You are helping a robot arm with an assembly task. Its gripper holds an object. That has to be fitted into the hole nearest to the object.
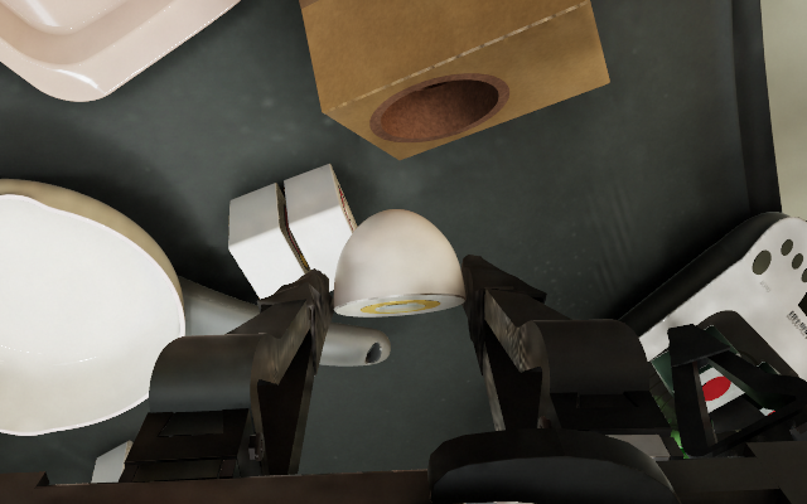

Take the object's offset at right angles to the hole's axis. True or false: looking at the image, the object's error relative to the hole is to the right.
False

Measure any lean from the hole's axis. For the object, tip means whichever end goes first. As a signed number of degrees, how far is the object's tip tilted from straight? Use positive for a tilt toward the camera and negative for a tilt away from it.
-1.6°

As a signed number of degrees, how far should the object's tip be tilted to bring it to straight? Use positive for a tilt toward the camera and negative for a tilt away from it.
+1.6°

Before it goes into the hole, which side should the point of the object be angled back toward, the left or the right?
It should be angled back toward the left.

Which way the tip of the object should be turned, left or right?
It should be turned to the left.

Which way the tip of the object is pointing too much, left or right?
It points too much to the right.
